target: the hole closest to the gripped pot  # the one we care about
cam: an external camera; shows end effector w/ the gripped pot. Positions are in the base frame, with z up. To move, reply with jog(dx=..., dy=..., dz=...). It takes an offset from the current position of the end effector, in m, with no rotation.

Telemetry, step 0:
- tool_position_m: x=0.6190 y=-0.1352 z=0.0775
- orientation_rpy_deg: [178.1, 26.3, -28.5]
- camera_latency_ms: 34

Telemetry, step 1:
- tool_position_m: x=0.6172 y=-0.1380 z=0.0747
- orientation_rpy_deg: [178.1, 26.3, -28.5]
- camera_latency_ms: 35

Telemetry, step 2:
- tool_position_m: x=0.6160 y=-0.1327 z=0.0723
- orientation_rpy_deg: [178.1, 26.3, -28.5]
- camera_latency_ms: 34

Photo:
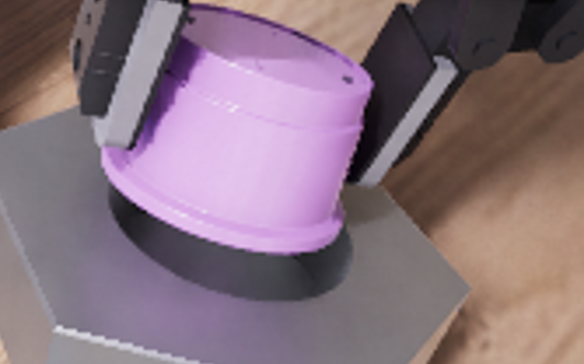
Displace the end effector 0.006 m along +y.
jog(dx=0.0000, dy=0.0060, dz=0.0000)
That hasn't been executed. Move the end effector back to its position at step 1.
jog(dx=0.0012, dy=-0.0053, dz=0.0024)
